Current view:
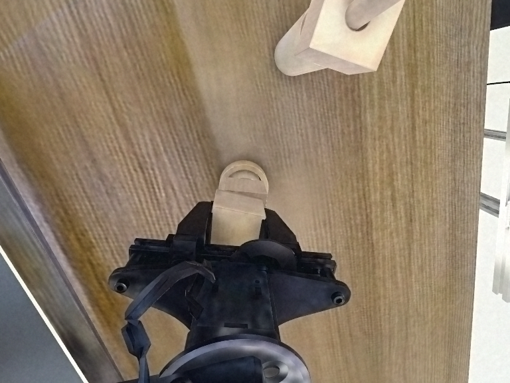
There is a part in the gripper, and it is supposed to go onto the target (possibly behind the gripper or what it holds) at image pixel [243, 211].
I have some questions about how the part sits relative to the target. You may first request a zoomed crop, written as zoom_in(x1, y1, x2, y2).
zoom_in(170, 150, 290, 270)
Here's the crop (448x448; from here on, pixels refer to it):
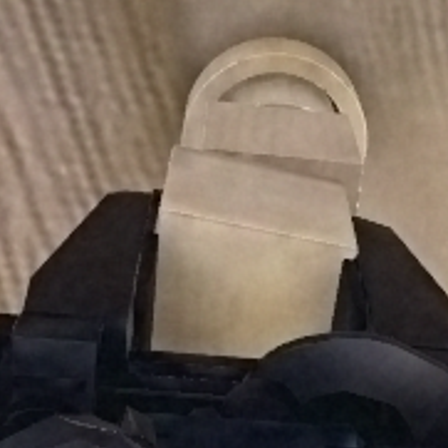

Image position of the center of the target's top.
[274, 230]

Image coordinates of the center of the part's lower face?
[241, 236]

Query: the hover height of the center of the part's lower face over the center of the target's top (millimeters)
2.3

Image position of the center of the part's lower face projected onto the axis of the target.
[275, 236]

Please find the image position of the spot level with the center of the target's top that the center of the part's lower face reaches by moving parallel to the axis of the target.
[241, 230]

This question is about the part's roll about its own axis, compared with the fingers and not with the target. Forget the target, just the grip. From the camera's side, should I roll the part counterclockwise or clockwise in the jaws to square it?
counterclockwise

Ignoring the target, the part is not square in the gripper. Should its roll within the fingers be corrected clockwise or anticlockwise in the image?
Anticlockwise

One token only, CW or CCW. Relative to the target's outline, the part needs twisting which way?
CCW

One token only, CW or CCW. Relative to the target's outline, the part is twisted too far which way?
CW
